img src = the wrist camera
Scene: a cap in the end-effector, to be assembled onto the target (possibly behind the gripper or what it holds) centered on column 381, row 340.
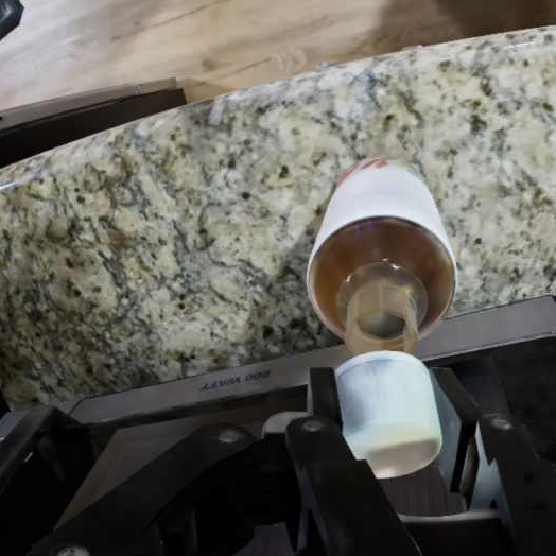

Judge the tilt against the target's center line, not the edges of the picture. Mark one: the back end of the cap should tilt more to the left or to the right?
left
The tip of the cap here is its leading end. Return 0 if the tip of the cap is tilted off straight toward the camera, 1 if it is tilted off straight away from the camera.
0
